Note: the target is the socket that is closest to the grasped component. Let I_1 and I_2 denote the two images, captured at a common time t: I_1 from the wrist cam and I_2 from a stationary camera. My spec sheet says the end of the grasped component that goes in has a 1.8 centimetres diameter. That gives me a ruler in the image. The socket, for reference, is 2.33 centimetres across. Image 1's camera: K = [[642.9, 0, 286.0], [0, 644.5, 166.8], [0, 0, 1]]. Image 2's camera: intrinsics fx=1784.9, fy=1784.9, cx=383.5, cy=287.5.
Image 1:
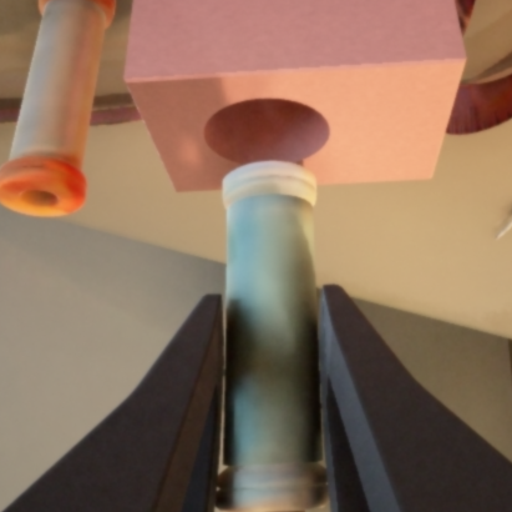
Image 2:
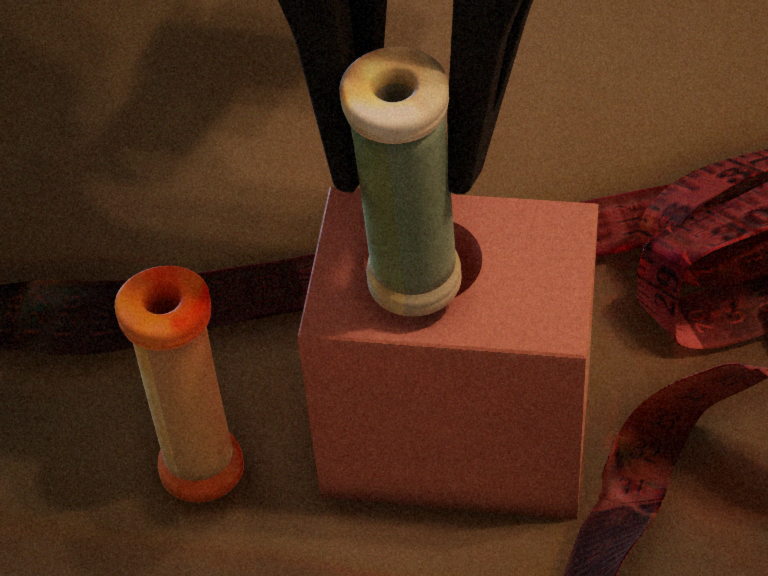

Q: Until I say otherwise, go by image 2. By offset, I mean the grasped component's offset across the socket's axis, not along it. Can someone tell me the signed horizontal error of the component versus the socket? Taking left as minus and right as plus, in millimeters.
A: -1.9 mm
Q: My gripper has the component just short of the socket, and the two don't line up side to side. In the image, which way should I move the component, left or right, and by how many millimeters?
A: Right, 1.9 mm
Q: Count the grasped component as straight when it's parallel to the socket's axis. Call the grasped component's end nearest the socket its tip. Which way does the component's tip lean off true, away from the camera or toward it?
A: Away
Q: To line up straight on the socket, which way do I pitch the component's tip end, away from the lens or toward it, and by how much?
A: Toward the lens, 5°
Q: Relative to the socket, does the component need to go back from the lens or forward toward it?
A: Back from the lens, 8.8 mm.
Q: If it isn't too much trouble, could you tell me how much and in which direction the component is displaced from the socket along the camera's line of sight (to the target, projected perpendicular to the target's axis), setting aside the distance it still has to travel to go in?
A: 8.8 mm toward the camera
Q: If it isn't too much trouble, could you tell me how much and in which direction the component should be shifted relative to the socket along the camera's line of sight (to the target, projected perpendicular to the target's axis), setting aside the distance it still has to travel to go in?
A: 8.8 mm away from the camera
